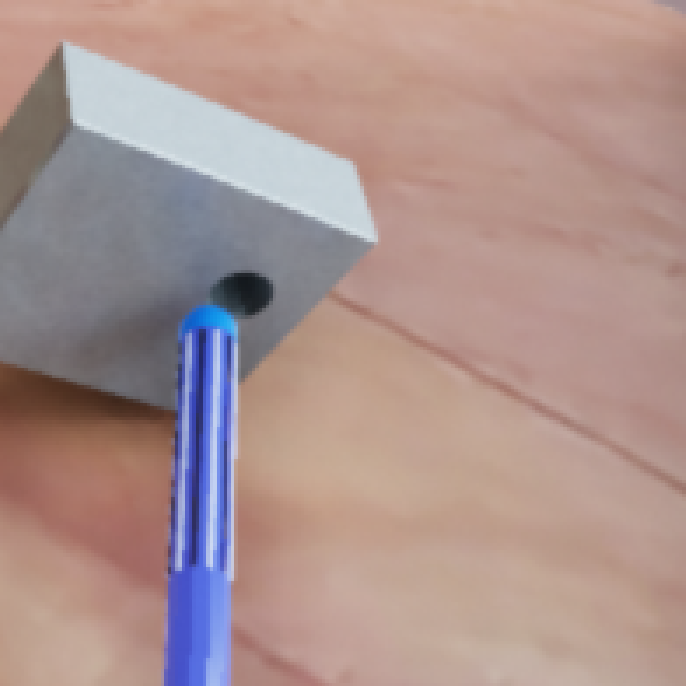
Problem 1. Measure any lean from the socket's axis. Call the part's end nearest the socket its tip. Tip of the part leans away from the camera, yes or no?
Yes
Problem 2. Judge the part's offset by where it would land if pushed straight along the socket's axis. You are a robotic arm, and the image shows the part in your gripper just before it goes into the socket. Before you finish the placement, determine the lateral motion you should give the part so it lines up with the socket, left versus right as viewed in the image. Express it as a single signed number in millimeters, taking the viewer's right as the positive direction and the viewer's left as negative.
+4 mm
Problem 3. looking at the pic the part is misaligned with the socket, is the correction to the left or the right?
to the right
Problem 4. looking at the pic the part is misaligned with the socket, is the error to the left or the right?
to the left
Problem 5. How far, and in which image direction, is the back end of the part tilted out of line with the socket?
10° to the left
